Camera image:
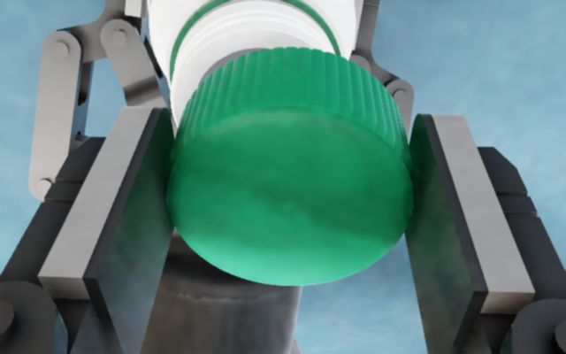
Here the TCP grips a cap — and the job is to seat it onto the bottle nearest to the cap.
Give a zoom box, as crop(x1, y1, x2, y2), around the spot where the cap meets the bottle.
crop(110, 0, 460, 350)
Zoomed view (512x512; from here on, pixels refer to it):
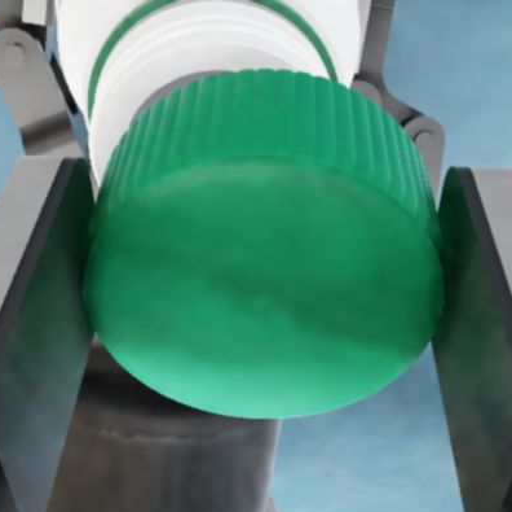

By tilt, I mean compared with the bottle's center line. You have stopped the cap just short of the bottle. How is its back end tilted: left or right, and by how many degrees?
Left, 6°

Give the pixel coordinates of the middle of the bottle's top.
[218, 161]

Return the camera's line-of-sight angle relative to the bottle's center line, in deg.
30°

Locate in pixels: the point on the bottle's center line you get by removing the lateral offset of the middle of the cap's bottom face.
[220, 201]

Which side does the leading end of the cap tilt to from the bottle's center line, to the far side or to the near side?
near side

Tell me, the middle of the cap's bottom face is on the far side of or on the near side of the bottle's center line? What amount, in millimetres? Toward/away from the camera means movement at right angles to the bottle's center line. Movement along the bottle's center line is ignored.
far side, 3.1 mm

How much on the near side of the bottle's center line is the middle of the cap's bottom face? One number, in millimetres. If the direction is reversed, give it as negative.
-3.1

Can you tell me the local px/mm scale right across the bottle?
7.3

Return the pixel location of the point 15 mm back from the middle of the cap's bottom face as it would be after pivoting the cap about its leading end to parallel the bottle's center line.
[276, 292]

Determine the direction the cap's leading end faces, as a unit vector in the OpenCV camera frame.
[0.03, -0.65, 0.76]

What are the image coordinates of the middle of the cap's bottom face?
[265, 217]

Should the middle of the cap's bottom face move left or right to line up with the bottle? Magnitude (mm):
left, 5.4 mm

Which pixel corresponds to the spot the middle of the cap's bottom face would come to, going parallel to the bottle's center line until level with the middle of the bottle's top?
[259, 176]

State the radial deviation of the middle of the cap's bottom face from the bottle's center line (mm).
6.3 mm
